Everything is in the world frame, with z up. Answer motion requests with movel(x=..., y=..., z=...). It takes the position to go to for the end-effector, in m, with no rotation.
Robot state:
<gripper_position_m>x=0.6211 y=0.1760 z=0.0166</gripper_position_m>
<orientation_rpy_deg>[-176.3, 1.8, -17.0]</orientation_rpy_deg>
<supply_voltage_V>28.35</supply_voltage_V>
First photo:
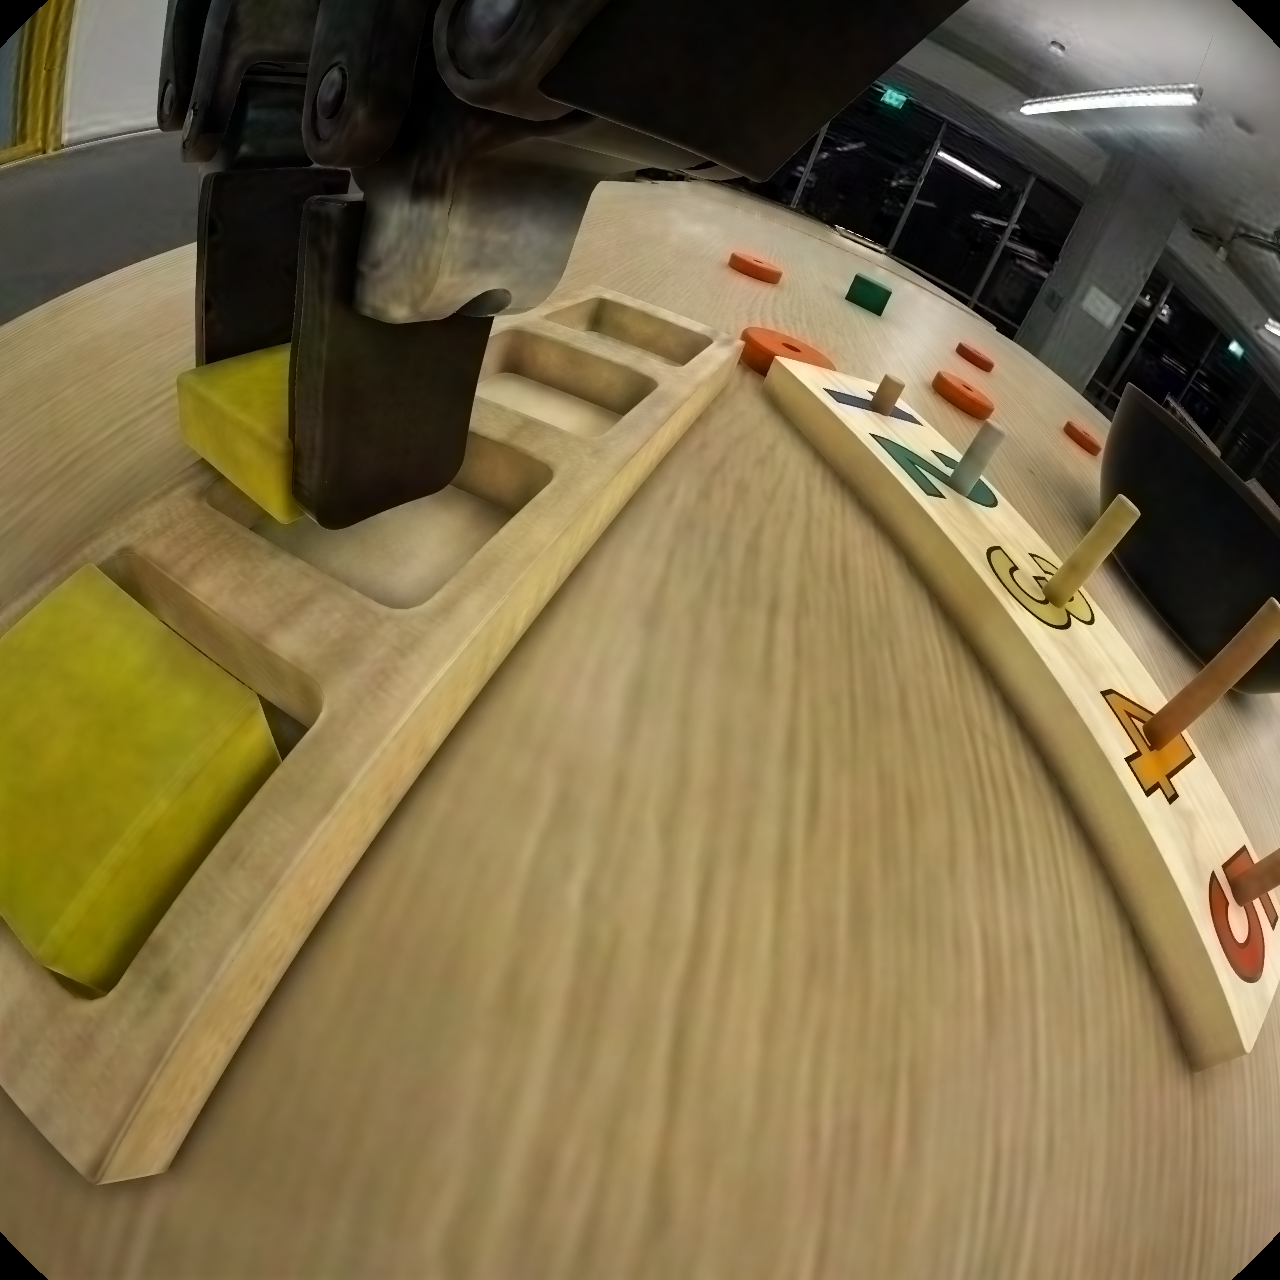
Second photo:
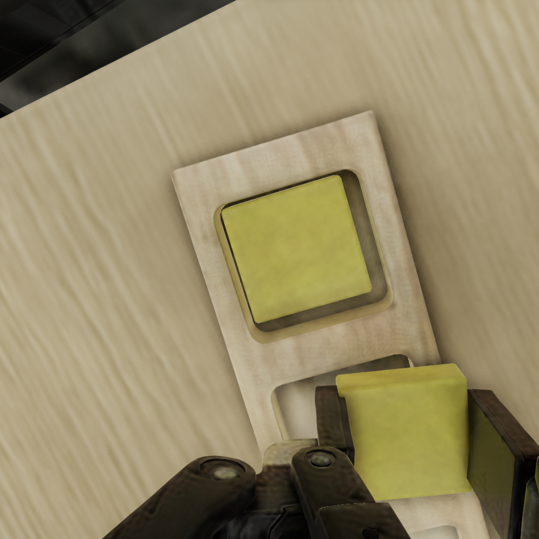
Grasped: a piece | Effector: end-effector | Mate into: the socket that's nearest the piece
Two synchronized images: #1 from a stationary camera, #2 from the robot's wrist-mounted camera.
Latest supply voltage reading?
28.35 V
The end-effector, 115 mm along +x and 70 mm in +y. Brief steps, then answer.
Now at x=0.6211 y=0.1760 z=0.0166
Move by x=0.1150 y=0.0700 z=0.0000
x: 0.6211 + 0.1150 = 0.7361
y: 0.1760 + 0.0700 = 0.2460
z: 0.0166 + 0.0000 = 0.0166
Answer: movel(x=0.7361, y=0.2460, z=0.0166)
